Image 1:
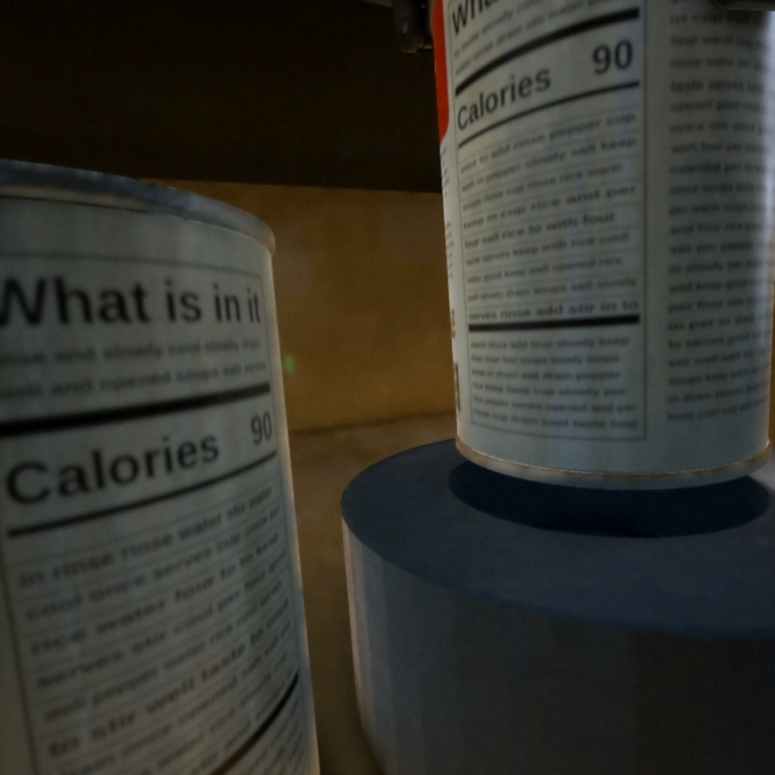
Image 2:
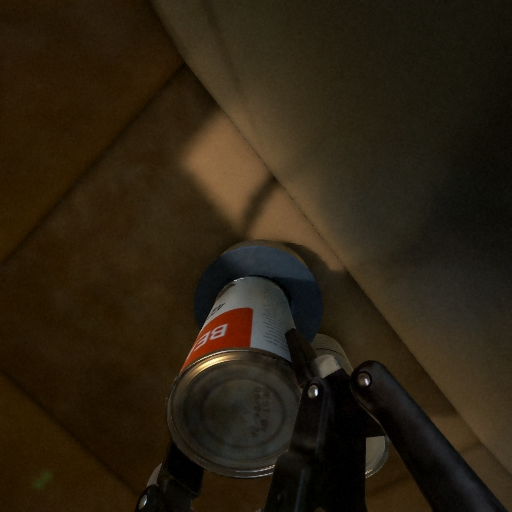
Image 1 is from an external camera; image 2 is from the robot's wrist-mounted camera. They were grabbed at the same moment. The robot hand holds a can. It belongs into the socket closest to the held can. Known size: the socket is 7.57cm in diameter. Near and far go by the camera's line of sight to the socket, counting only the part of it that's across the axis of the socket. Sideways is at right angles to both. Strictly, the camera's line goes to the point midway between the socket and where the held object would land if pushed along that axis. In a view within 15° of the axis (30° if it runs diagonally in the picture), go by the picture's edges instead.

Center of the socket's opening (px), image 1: (588, 477)
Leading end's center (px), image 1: (594, 438)
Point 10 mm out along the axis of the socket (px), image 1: (587, 441)
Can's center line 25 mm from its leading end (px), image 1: (592, 347)
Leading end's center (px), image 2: (251, 312)
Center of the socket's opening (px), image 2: (256, 310)
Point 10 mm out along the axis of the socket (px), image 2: (256, 314)
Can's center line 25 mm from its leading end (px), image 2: (250, 325)
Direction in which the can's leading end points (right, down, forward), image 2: [0.02, -0.20, 0.98]
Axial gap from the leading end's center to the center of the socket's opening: 9.6 mm
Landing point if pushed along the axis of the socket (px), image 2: (252, 308)
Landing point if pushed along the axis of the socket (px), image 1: (594, 473)

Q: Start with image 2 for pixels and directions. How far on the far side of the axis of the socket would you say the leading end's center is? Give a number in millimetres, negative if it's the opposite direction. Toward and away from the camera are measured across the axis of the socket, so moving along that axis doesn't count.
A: -1.2

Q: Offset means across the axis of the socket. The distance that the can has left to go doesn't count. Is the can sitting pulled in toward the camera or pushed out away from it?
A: Pulled in toward the camera, 1.2 mm.

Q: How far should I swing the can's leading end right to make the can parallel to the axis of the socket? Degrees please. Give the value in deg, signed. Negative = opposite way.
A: 3

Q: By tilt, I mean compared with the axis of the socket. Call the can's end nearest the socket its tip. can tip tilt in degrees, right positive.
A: -3

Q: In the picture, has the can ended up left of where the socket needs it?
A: Yes

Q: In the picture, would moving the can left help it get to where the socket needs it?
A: No

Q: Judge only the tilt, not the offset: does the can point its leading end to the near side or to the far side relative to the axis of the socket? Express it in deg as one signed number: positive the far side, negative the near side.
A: 1
